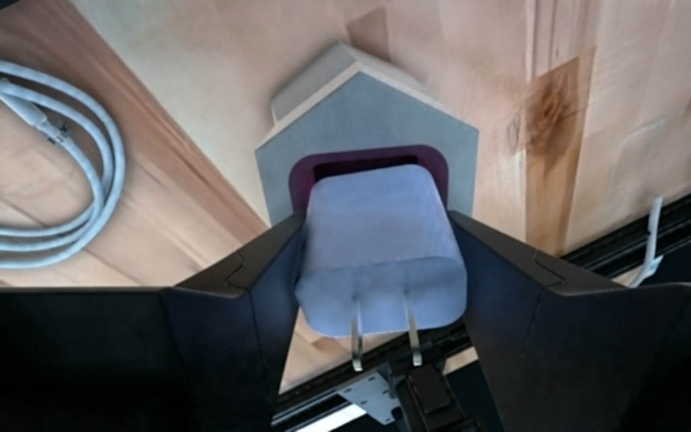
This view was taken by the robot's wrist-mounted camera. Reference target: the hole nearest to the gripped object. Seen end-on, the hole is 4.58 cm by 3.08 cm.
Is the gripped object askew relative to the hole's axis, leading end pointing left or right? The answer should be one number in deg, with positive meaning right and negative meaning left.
2
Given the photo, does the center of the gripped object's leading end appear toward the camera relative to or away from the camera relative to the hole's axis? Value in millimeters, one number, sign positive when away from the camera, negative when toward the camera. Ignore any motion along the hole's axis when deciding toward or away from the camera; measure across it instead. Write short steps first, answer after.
Leading end at [372, 203], hole at [369, 200]
Gap along the axis ≈ 3.7 mm
Pushed straight in, it lands at [372, 199]
Its miss has a component of 0.3 px toward the camera
Scale that way ≈ 2.53 px/mm
Offset = 0.3 / 2.53 = 0.1 mm
So: -0.1
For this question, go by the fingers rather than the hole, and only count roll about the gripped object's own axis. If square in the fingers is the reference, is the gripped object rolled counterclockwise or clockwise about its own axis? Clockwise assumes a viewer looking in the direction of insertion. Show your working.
Across its leading end, its midline runs from [314, 212] to [433, 194]
Square in the fingers, that would run from [313, 204] to [433, 203]
So it's rolled about 10° counterclockwise
So: Counterclockwise
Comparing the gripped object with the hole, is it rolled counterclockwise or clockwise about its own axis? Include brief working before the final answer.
Across its leading end, its midline runs from [314, 212] to [433, 194]
Matched to the hole, that would run from [313, 208] to [433, 199]
So it's rolled about 5° counterclockwise
So: Counterclockwise
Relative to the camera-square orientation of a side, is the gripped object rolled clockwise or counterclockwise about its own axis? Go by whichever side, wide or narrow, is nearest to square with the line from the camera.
Counterclockwise
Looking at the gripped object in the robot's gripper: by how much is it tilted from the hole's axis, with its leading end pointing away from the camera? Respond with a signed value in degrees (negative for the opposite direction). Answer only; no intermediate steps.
-9
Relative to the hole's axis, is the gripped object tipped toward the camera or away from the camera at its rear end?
Away
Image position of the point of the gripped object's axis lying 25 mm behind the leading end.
[377, 252]
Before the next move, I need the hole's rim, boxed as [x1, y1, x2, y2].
[303, 155, 433, 239]
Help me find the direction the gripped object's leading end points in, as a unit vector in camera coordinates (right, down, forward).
[0.01, -0.60, 0.80]
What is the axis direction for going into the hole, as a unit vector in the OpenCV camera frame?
[0.01, -0.46, 0.89]
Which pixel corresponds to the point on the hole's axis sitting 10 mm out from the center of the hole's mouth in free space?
[370, 212]
